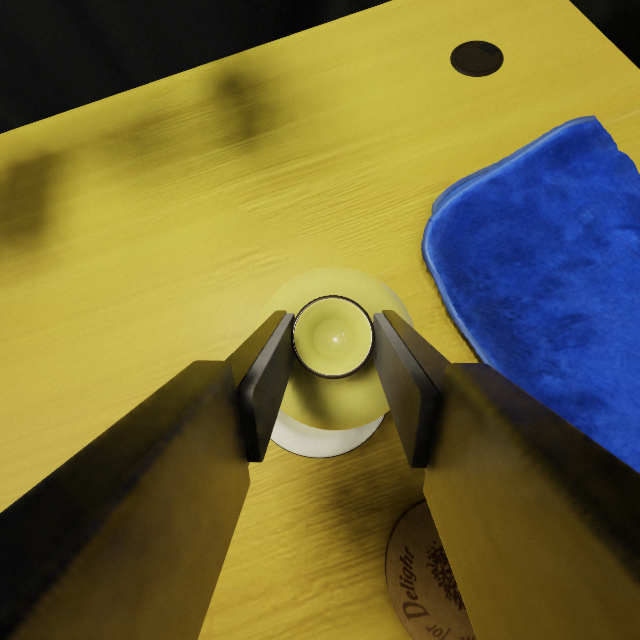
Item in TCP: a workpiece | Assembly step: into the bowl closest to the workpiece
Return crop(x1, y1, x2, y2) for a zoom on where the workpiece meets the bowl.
crop(140, 210, 470, 540)
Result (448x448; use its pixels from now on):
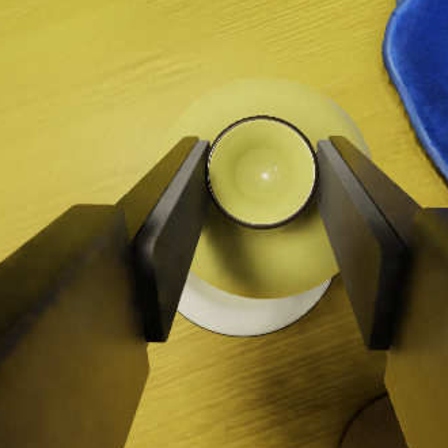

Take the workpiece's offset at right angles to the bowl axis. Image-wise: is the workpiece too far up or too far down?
Too far up

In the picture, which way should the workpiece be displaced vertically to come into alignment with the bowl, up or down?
Down

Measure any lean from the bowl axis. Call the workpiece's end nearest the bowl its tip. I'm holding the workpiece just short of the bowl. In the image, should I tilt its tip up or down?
Down

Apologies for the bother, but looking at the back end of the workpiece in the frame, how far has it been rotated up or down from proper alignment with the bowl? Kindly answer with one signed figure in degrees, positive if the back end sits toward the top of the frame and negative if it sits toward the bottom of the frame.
-3°

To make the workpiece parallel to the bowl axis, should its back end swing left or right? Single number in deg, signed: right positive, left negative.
-1

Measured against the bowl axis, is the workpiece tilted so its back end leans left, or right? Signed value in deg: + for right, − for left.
1

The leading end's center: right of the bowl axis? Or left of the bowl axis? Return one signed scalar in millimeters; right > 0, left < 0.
10.2

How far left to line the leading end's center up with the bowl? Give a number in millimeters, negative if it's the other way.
10.2

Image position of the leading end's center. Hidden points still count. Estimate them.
[262, 181]

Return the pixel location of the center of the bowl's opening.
[241, 225]

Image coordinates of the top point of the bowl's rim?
[241, 133]

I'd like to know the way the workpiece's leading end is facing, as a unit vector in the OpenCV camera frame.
[0.06, 0.18, 0.98]

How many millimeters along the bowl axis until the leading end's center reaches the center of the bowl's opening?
Can't tell exactly from nearly end-on: about 29 to 44 mm. A side view would help.

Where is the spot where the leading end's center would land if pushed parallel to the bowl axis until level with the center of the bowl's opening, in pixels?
[263, 191]
